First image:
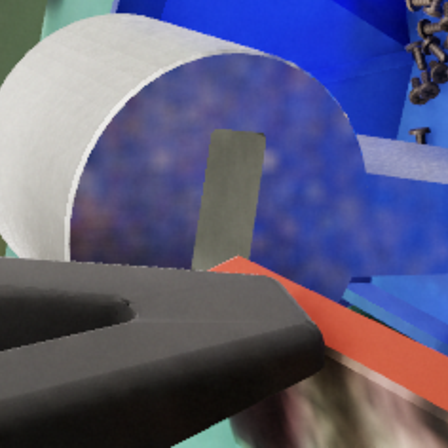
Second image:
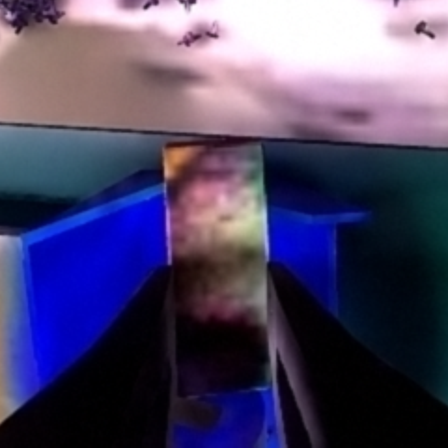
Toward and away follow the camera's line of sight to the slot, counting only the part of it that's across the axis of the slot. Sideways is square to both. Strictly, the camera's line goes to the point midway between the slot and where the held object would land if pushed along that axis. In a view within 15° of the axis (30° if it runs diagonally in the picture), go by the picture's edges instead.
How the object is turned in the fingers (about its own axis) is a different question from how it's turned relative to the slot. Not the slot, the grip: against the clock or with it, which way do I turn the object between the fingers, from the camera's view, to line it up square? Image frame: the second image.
with

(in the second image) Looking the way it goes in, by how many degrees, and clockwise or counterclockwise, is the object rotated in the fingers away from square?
It's rotated 6° counterclockwise away from square.

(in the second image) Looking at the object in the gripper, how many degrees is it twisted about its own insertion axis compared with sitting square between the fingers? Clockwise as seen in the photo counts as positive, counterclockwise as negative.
-6°

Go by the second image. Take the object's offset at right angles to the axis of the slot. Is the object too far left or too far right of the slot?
right

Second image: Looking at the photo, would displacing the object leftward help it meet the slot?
Yes

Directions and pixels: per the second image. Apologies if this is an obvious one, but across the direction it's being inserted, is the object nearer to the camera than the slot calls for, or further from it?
nearer

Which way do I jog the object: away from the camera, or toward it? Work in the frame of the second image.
away

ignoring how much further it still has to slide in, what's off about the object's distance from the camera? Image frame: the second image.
it's too close

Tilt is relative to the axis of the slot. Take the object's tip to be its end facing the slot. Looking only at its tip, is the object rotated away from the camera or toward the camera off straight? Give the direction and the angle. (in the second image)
Toward the camera, 5°

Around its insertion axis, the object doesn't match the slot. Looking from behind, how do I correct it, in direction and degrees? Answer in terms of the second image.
Clockwise by 24°
